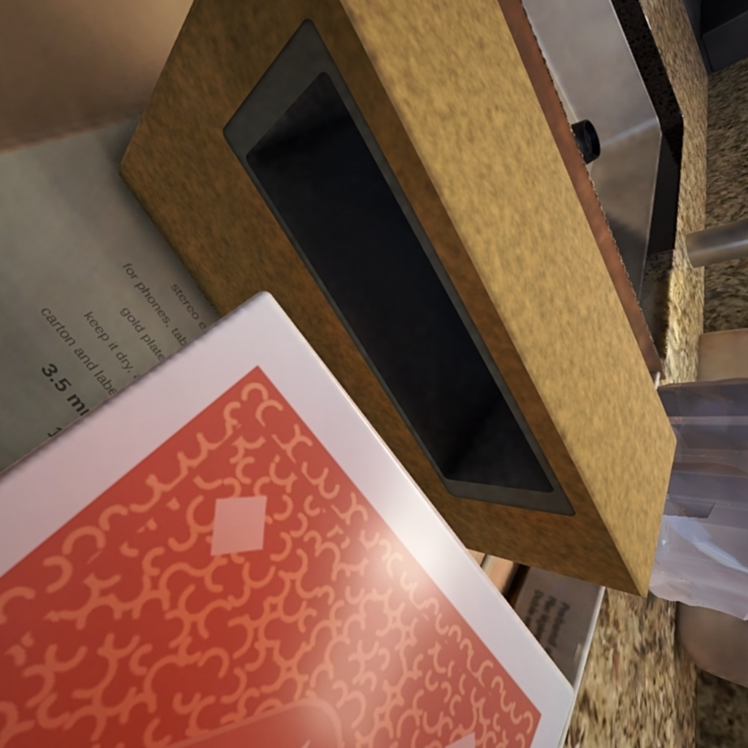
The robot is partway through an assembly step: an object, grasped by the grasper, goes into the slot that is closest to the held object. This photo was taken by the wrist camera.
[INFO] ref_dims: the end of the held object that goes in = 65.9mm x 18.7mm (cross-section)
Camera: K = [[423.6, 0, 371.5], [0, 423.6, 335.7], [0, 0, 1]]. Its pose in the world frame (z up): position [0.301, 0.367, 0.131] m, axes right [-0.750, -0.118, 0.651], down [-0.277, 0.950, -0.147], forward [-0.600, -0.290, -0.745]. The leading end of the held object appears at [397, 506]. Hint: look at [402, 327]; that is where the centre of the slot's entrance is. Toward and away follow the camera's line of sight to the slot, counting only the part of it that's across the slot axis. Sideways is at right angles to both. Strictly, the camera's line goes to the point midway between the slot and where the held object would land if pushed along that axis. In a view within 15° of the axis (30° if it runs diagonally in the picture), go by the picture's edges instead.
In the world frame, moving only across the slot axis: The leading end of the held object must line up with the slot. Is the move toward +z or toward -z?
-z
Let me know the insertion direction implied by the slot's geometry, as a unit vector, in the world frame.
[-0.64, -0.77, 0.00]
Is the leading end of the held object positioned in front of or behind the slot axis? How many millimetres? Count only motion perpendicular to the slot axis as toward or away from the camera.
4 mm behind
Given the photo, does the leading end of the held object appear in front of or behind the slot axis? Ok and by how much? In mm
4 mm behind
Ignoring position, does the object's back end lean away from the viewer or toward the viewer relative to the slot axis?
Away
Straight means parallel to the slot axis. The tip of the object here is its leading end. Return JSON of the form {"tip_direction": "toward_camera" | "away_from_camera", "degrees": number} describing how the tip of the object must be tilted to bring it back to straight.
{"tip_direction": "away_from_camera", "degrees": 4}
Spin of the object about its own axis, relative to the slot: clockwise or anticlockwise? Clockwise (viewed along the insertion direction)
Anticlockwise
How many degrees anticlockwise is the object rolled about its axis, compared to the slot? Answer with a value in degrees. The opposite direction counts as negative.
5
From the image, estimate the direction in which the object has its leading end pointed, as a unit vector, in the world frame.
[-0.62, -0.78, 0.07]
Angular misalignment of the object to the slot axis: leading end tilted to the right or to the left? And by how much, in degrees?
1° right
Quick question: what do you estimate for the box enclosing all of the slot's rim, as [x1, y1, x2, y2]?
[243, 65, 555, 493]
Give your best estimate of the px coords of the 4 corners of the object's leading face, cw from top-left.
[218, 323], [269, 284], [578, 690], [472, 636]
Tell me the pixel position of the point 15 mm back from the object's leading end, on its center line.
[323, 612]
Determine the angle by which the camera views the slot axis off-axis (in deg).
49
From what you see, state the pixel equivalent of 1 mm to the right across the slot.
6.2
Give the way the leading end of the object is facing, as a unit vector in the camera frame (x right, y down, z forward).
[0.60, -0.58, 0.55]
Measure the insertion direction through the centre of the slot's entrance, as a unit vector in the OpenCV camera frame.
[0.57, -0.55, 0.61]
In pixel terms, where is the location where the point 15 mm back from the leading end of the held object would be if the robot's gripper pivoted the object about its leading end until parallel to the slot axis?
[325, 613]
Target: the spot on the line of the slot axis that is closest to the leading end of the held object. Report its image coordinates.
[315, 416]
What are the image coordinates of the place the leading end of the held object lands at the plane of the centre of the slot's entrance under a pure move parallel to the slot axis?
[467, 402]
